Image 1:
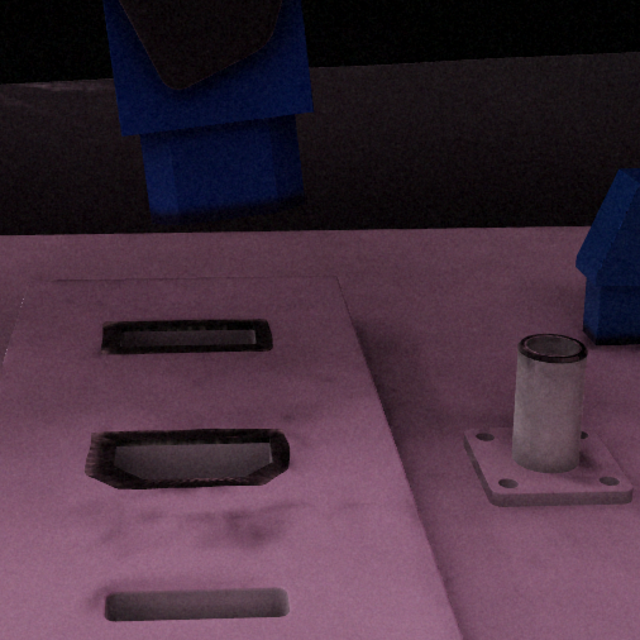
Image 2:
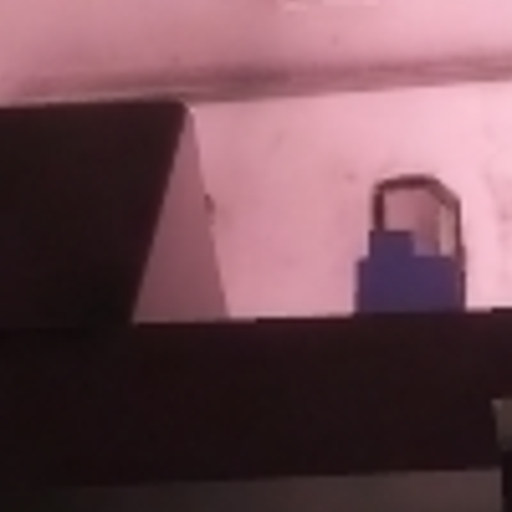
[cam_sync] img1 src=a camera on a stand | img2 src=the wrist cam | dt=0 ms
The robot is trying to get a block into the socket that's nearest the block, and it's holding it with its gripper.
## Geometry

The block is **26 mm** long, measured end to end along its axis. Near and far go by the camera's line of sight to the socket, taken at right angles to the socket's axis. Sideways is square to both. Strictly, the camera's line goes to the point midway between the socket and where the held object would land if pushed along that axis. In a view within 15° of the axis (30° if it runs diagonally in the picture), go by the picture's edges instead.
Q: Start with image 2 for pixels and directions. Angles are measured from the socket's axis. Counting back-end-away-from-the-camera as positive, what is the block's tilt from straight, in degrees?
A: 4 degrees

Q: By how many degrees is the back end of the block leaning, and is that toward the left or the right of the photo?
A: 9°, toward the left.

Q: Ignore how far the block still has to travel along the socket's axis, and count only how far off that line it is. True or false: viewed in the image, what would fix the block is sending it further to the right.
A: True

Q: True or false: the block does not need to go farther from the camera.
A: False
